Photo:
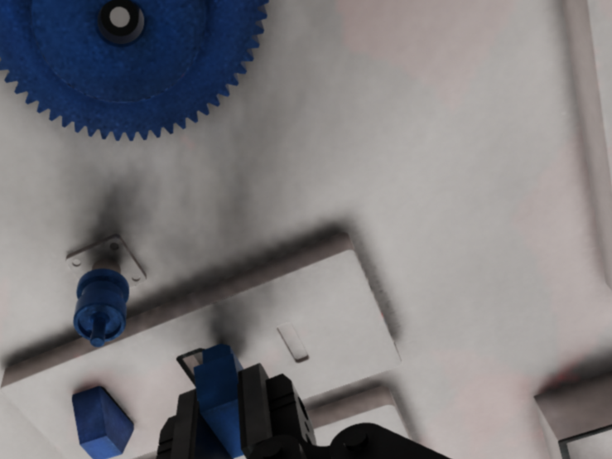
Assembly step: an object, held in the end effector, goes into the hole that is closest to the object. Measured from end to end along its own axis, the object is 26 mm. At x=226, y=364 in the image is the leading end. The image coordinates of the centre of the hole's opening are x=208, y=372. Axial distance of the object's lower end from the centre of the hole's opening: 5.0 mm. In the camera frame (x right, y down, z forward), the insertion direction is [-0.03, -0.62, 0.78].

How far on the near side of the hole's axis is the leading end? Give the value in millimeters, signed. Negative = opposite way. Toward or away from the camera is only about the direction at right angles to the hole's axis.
+8
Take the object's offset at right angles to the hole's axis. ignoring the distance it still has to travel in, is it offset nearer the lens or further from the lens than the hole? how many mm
nearer the lens, 8 mm
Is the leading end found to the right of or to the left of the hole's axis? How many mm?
5 mm right
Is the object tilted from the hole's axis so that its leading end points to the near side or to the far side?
far side
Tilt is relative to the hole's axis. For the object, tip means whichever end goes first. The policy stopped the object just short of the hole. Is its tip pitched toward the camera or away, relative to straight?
Its tip is pitched away from the camera.
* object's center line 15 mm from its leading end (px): x=231, y=400
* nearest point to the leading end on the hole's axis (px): x=209, y=384
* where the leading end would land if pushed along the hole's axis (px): x=225, y=353
